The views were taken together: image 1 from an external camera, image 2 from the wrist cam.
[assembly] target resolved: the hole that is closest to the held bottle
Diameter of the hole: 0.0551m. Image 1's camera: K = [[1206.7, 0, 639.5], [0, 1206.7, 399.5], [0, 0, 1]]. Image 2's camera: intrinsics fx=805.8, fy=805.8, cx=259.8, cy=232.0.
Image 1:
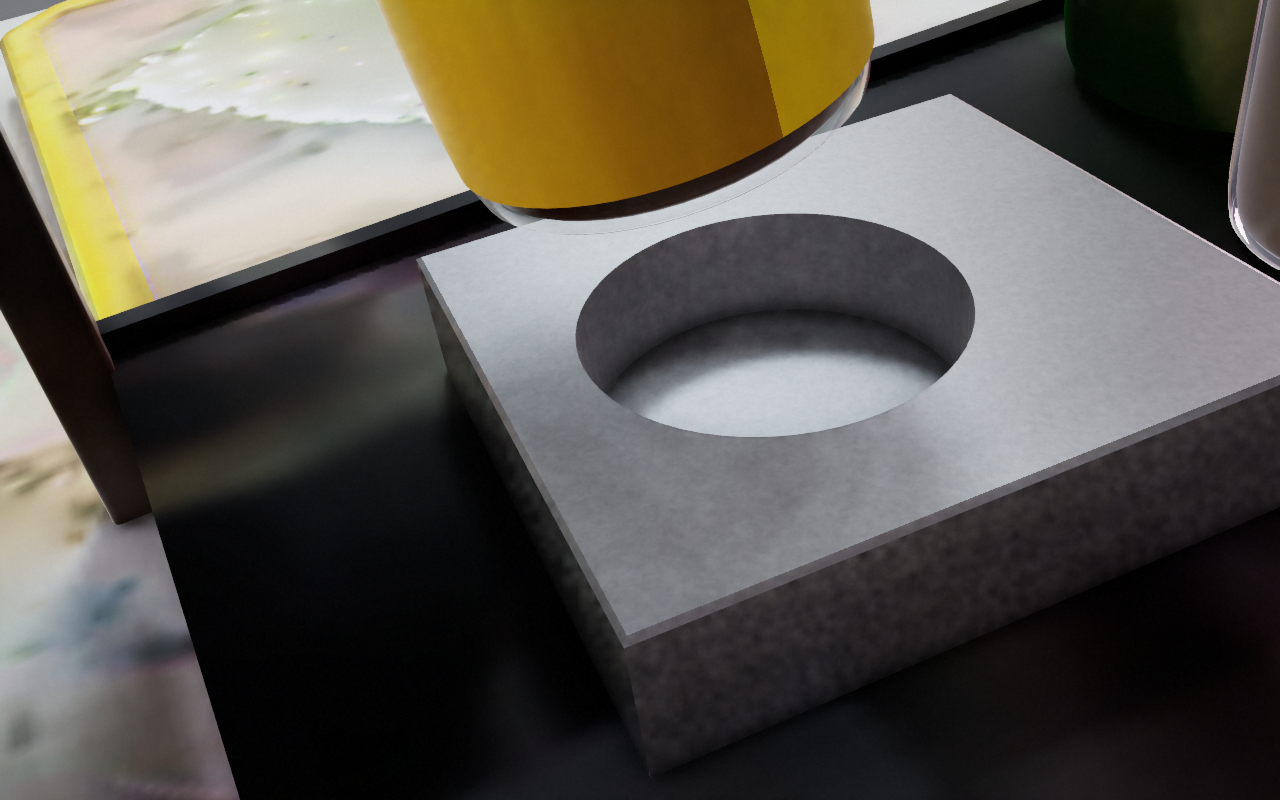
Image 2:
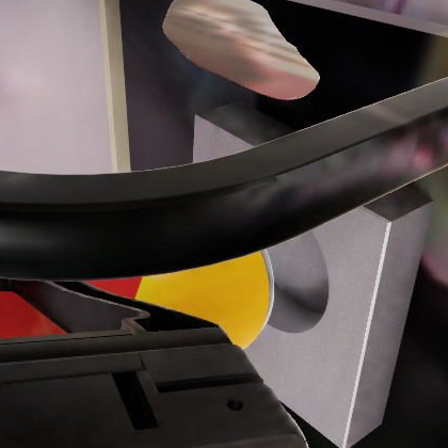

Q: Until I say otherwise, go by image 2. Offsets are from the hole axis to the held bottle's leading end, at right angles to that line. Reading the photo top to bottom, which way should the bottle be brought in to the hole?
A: Toward the bottom
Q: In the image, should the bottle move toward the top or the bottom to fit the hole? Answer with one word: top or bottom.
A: bottom
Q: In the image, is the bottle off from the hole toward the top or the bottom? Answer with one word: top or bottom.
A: top
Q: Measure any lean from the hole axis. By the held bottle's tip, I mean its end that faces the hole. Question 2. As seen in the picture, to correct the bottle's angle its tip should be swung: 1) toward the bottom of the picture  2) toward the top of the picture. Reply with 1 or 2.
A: 2
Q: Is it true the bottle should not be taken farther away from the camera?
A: No
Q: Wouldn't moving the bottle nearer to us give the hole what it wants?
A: No
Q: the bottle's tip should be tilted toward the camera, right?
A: yes
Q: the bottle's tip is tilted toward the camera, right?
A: no
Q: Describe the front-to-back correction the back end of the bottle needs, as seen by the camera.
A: Leaning away from the camera
